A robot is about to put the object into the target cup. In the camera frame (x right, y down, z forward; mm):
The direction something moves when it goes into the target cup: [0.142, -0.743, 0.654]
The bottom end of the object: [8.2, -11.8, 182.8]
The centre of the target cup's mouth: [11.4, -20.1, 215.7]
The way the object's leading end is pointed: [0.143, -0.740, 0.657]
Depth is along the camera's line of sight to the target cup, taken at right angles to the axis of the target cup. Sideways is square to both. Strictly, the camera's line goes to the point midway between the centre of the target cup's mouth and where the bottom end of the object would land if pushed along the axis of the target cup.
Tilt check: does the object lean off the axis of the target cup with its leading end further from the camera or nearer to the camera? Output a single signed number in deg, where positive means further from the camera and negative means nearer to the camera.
0

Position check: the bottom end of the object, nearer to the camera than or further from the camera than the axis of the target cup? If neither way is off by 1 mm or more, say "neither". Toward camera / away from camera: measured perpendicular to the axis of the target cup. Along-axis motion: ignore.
nearer

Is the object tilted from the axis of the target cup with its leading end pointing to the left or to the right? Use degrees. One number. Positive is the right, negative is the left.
0
